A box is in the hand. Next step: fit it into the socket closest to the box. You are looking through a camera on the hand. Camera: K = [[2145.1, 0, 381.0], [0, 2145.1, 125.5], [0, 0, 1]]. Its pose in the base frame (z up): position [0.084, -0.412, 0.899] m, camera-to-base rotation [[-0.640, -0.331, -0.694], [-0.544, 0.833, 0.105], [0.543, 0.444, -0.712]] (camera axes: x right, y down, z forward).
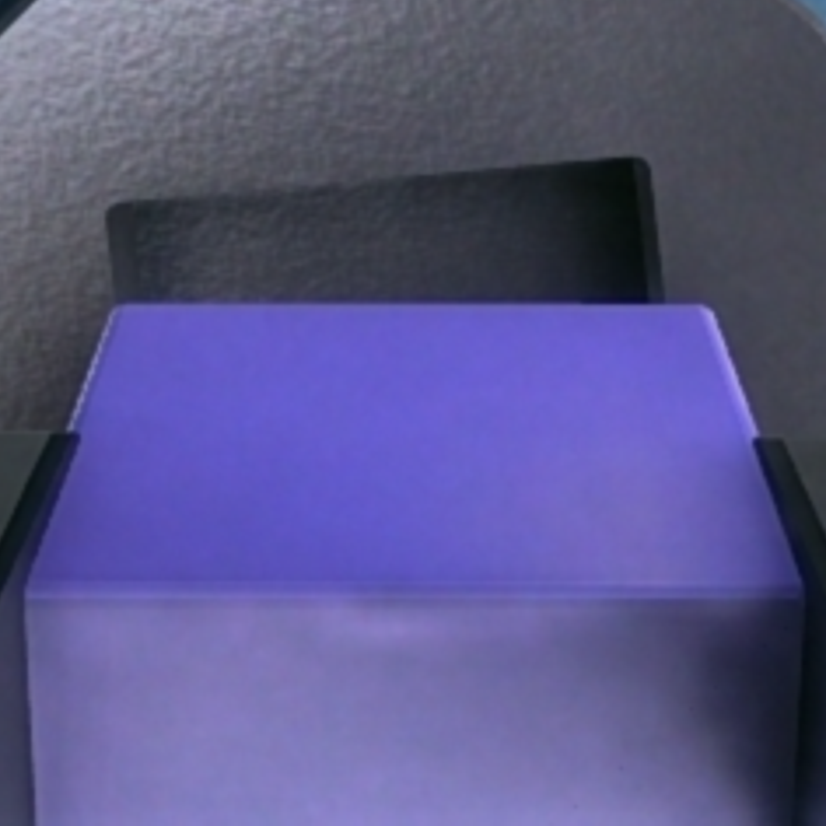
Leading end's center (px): (419, 568)
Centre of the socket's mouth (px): (408, 442)
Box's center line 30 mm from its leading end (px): (421, 761)
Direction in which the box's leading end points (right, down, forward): [0.01, -0.28, 0.96]
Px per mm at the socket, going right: 10.3
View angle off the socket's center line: 15°

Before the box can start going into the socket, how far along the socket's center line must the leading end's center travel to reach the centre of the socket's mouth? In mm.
Hard to tell when looking along the axis: roughly 13 to 35 mm. A look from the side would settle it.
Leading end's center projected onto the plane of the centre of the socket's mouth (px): (419, 498)
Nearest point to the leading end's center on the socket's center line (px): (406, 506)

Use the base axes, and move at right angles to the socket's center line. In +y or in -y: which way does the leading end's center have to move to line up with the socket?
-y

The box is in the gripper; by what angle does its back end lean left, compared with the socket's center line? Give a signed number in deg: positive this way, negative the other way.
0

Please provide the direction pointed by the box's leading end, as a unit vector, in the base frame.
[-0.58, -0.14, -0.80]

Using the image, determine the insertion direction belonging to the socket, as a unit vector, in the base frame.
[-0.66, 0.00, -0.75]

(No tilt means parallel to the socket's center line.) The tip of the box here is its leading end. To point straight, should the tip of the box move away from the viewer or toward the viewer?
away

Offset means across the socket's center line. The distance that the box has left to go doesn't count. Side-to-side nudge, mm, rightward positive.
-1.2 mm

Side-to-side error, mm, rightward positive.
1.2 mm

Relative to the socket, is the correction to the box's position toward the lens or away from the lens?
Toward the lens

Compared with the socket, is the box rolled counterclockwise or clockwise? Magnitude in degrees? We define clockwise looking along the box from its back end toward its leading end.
Clockwise, 5°

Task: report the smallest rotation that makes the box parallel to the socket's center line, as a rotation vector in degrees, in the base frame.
[6, 5, -5]
